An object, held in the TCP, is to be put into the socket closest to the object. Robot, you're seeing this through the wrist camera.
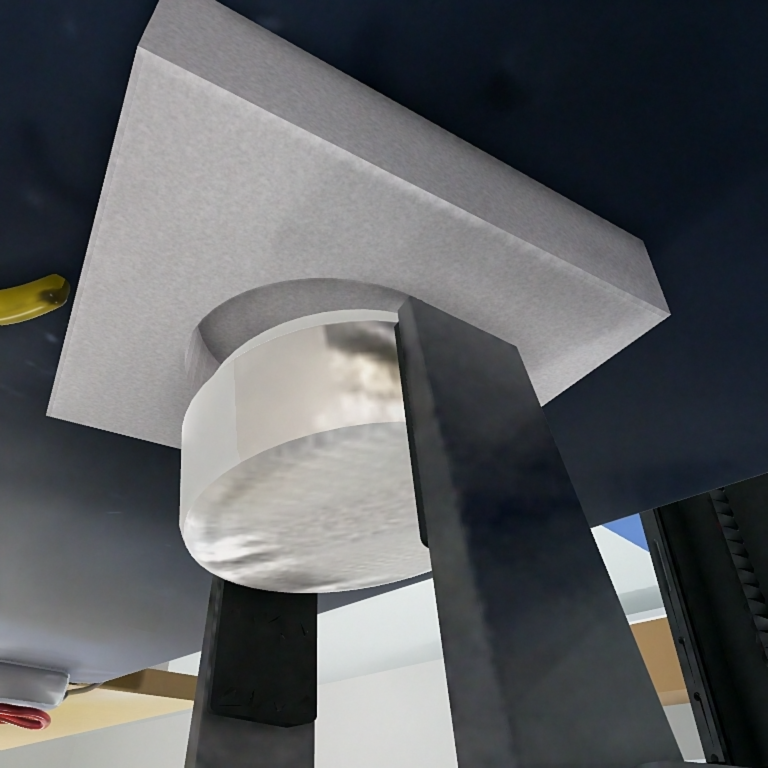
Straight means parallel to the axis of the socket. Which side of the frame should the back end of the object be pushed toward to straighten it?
Left

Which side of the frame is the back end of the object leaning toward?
Right

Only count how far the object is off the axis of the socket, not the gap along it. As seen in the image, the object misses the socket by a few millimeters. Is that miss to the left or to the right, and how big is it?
To the right, 3 mm

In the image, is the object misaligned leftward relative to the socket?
No

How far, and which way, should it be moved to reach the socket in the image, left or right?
3 mm left

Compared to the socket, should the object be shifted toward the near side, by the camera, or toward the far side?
Toward the far side, 6 mm.

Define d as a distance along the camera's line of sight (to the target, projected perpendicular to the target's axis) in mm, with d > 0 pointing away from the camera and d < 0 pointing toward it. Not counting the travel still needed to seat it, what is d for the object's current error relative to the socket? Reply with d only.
-6

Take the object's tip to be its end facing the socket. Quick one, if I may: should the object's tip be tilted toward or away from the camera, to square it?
Toward
